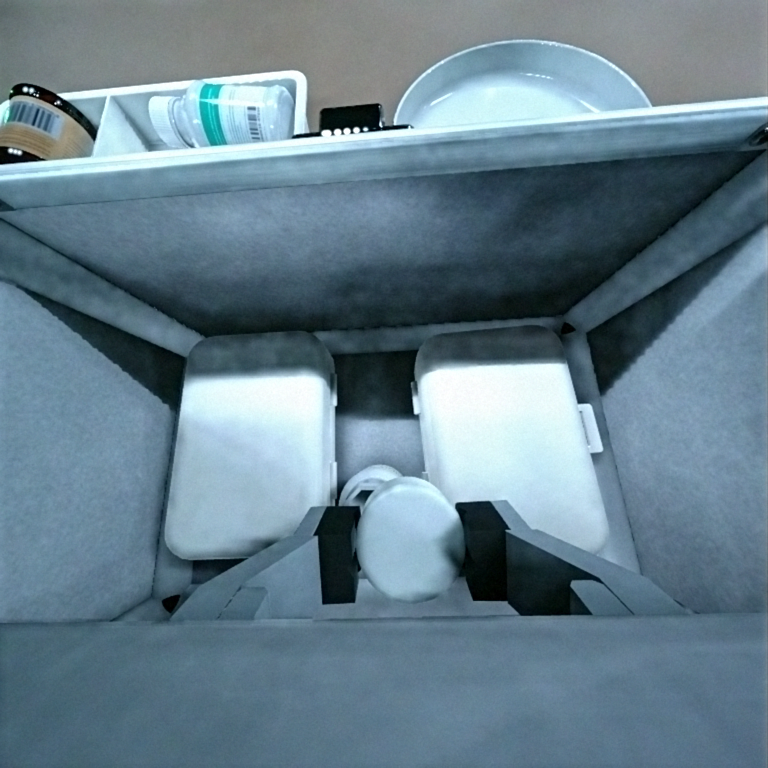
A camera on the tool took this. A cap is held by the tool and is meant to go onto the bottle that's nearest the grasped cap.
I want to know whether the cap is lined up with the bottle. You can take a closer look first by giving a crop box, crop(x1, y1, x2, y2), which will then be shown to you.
crop(280, 390, 530, 640)
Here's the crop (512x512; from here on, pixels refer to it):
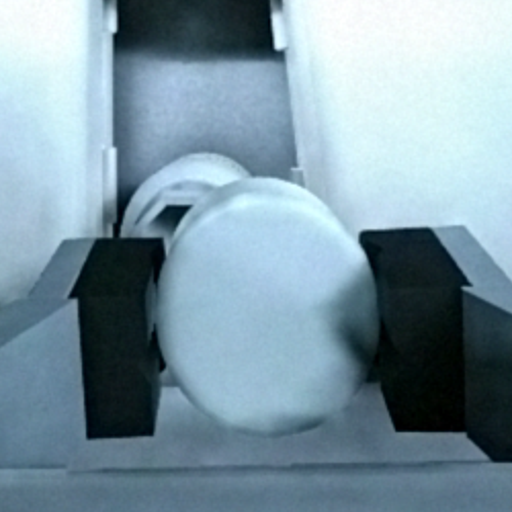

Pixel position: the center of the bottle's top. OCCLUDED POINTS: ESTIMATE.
x=187, y=261

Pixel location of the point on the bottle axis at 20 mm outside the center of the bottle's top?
x=174, y=294

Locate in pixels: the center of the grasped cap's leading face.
x=260, y=277

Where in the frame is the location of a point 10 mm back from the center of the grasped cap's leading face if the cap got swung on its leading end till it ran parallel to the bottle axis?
x=263, y=297

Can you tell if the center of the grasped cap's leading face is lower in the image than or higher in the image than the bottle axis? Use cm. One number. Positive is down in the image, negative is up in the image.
-0.19

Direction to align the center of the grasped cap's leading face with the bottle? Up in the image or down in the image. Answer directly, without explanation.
down

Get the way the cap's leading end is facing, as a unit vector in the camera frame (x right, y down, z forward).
[0.02, 0.19, 0.98]

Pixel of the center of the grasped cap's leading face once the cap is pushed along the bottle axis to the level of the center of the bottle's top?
x=257, y=251

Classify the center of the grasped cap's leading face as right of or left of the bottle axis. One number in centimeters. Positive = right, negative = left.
+1.30

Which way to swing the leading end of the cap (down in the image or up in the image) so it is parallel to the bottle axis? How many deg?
2.8° down

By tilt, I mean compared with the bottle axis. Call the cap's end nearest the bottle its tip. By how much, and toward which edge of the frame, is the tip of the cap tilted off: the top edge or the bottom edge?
2.8° toward the top edge

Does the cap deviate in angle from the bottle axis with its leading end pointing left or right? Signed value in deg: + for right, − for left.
-1.6
